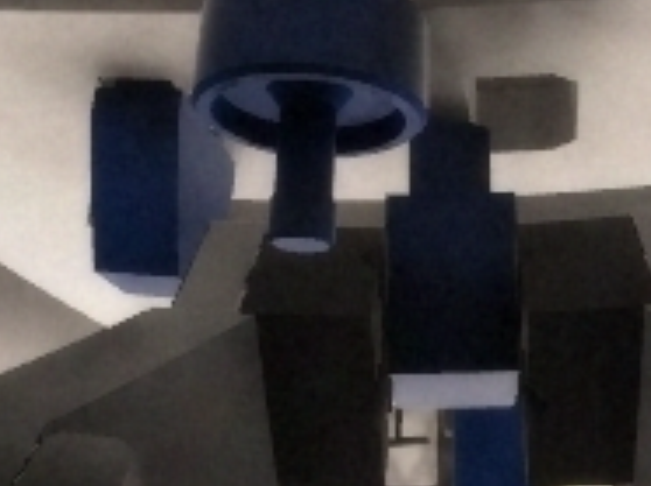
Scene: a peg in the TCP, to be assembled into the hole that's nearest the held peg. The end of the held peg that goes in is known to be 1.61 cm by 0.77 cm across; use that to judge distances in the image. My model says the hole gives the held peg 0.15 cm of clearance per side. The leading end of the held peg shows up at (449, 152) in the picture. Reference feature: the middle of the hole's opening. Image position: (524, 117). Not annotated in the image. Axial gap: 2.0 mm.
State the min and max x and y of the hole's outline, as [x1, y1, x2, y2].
[465, 75, 578, 153]

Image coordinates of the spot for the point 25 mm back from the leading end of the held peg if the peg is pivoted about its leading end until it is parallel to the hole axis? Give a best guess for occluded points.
(452, 389)

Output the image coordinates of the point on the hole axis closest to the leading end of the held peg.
(525, 135)

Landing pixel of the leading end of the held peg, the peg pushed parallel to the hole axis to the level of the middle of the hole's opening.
(449, 135)

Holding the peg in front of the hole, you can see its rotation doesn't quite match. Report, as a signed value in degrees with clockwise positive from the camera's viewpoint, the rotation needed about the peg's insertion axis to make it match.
-5 degrees

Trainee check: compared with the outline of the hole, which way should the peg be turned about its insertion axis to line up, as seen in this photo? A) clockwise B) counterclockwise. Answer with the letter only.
B

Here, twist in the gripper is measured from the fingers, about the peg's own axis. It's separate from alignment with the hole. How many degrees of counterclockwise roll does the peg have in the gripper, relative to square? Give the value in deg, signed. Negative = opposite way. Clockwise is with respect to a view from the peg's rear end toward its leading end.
-1

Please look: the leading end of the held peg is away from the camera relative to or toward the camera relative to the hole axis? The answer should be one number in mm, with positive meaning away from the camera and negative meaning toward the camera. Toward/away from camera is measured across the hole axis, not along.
+4.2

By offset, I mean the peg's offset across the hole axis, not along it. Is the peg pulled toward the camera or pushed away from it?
pushed

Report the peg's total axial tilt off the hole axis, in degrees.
2°
